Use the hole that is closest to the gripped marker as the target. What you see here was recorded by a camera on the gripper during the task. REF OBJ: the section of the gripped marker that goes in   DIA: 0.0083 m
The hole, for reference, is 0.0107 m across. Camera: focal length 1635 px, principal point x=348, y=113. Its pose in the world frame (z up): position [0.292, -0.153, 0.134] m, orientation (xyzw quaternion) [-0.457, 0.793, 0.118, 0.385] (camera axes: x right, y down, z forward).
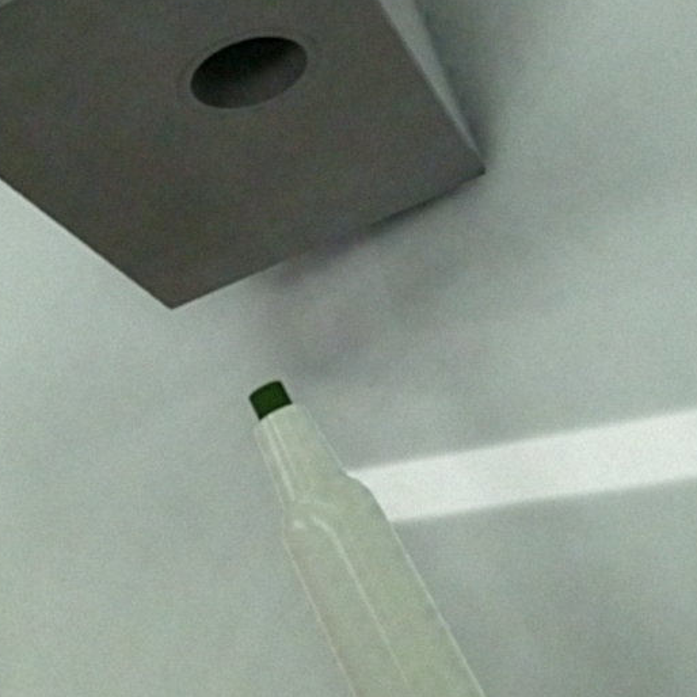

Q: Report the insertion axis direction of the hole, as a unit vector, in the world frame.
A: [1.00, 0.00, 0.00]
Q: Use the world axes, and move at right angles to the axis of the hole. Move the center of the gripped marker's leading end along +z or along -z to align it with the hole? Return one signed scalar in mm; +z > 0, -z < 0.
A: -7
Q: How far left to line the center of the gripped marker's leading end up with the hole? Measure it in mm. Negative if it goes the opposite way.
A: -6
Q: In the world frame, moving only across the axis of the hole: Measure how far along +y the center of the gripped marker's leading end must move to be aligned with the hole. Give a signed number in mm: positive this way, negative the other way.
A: -3
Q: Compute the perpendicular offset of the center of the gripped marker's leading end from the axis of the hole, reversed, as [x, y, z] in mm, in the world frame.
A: [0.0, -2.6, -6.6]
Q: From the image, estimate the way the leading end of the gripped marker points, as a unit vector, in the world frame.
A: [0.98, 0.07, 0.18]
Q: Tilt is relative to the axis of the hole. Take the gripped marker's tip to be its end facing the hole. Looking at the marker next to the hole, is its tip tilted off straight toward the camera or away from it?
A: Its tip is tilted off toward the camera.
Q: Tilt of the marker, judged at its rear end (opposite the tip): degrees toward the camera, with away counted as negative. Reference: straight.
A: -5°
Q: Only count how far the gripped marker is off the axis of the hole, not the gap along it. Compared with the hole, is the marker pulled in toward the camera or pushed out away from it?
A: Pulled in
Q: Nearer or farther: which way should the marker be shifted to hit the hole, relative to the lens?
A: Farther
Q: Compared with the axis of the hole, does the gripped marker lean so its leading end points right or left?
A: left
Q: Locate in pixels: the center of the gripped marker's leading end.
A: x=265, y=390
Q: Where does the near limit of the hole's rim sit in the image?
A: x=240, y=40
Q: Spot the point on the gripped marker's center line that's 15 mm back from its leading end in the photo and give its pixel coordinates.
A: x=353, y=565
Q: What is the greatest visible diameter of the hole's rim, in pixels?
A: 121
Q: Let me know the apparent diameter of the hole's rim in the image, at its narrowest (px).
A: 65
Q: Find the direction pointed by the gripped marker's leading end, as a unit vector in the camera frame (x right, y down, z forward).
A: [-0.45, -0.79, 0.41]
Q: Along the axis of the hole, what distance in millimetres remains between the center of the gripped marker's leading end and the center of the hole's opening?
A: 30 mm
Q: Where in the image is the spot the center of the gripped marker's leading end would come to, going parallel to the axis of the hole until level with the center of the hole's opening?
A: x=174, y=76
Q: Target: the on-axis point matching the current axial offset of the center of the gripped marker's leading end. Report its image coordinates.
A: x=347, y=379
